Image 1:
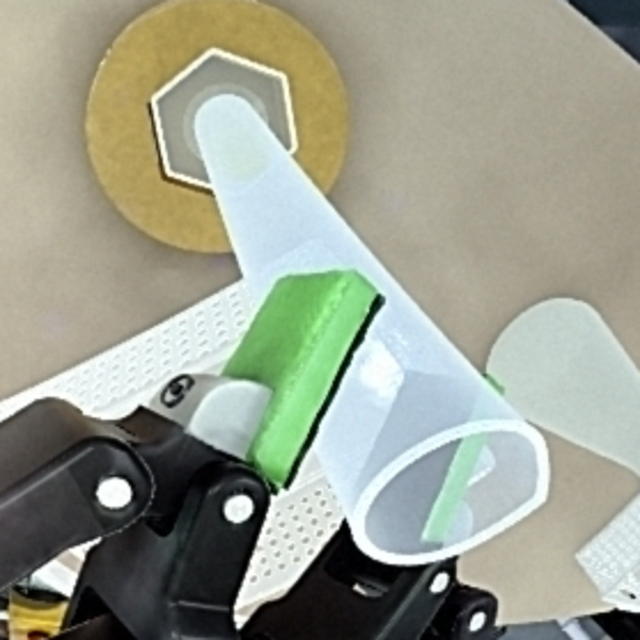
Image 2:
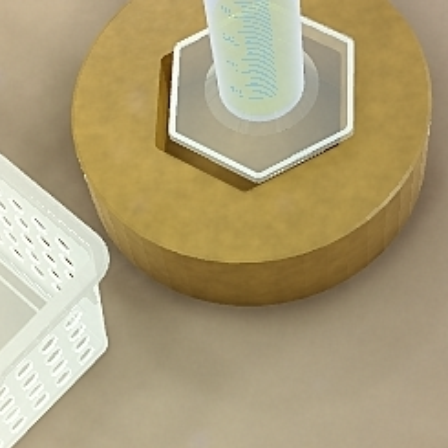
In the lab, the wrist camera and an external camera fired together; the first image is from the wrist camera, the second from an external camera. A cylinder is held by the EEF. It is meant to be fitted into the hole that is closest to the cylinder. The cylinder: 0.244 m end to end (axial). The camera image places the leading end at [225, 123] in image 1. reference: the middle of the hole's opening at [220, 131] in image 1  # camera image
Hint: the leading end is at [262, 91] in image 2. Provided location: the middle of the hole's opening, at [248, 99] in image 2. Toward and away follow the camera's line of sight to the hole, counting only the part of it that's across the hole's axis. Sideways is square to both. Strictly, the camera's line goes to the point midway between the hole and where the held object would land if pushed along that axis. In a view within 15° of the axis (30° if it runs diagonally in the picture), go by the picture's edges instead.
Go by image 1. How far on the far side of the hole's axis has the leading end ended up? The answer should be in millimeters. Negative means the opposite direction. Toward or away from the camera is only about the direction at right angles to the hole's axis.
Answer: -4.0

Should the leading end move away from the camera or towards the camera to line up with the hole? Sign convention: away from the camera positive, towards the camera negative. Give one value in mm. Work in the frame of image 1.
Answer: 4.0

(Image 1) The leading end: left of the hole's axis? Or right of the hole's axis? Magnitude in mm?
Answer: right, 3.7 mm

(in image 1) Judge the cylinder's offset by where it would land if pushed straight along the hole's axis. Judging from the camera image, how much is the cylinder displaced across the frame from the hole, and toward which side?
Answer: 3.7 mm toward the right

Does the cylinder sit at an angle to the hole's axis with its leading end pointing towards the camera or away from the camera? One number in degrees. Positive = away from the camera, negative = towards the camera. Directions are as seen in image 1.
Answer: -1

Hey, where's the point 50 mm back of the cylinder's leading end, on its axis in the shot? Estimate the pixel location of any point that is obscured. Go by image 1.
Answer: [240, 153]

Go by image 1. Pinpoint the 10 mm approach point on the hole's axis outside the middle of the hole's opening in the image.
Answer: [223, 136]

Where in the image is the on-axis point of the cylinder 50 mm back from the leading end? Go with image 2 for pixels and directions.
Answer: [252, 9]

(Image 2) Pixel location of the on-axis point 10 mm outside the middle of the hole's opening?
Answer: [246, 84]

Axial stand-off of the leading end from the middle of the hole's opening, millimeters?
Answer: 4.7 mm

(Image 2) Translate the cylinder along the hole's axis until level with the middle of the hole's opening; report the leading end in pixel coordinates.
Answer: [262, 98]

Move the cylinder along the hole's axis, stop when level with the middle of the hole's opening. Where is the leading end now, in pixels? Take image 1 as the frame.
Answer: [223, 121]
